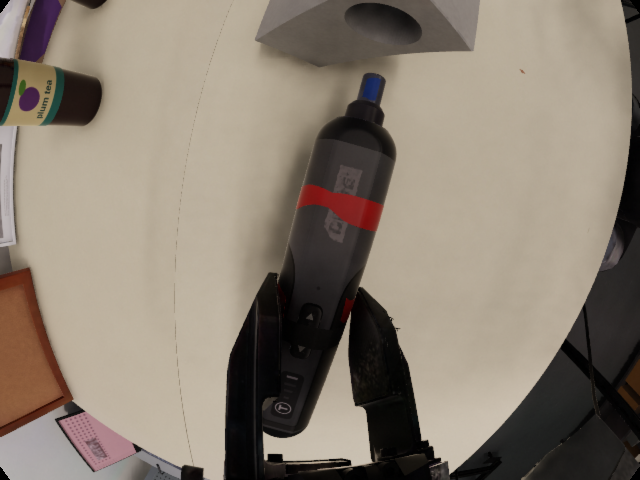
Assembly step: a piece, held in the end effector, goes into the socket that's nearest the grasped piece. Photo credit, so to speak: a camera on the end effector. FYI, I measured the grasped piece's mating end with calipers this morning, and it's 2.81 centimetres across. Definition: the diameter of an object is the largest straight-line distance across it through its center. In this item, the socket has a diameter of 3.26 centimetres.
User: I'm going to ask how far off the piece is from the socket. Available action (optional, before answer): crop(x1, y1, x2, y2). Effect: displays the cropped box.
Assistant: crop(180, 0, 550, 370)
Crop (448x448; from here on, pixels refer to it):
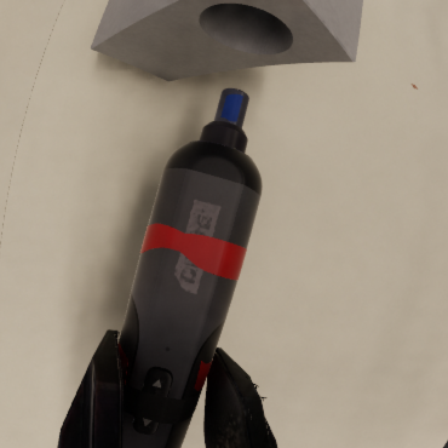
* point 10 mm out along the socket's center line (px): (239, 53)
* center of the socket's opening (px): (245, 31)
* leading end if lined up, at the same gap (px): (232, 80)
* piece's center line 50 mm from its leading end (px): (200, 224)
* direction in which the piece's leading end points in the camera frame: [0.26, -0.95, -0.15]
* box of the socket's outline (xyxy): [199, 3, 293, 54]

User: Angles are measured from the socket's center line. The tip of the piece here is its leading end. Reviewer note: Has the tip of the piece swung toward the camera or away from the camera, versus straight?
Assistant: The tip has swung 7° away from the camera.
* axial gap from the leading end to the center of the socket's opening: 21 mm

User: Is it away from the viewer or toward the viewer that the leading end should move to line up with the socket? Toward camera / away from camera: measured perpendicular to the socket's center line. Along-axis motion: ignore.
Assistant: toward

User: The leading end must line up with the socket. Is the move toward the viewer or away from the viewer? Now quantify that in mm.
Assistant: toward, 13 mm

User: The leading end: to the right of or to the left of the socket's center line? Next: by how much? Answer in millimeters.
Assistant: right, 2 mm

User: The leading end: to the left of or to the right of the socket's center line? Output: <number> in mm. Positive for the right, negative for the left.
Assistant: 2
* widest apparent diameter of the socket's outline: 97 px
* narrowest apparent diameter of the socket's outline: 46 px
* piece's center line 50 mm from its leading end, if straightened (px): (199, 223)
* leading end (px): (235, 94)
